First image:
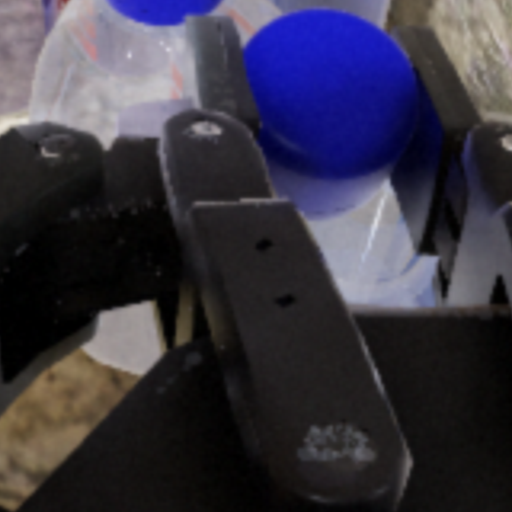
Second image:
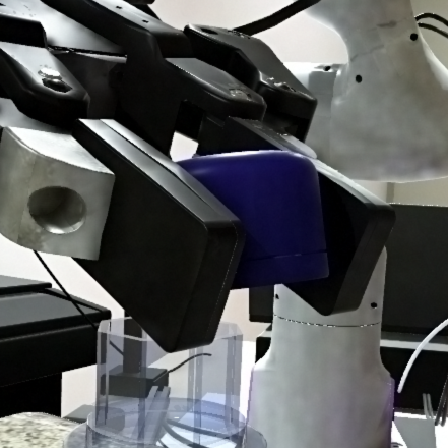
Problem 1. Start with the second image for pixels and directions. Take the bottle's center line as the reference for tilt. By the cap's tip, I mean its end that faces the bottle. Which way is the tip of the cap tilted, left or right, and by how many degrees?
Right, 9 degrees

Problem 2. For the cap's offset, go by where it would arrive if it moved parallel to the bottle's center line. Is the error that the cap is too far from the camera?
Yes

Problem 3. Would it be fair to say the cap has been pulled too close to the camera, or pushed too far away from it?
pushed

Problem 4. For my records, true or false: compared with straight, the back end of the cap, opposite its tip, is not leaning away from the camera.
False

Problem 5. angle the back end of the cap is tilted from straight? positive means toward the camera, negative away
-6°

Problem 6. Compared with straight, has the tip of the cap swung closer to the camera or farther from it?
closer

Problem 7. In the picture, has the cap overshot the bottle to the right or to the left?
It has overshot to the right.

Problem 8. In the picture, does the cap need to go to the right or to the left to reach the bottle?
It needs to go to the left.
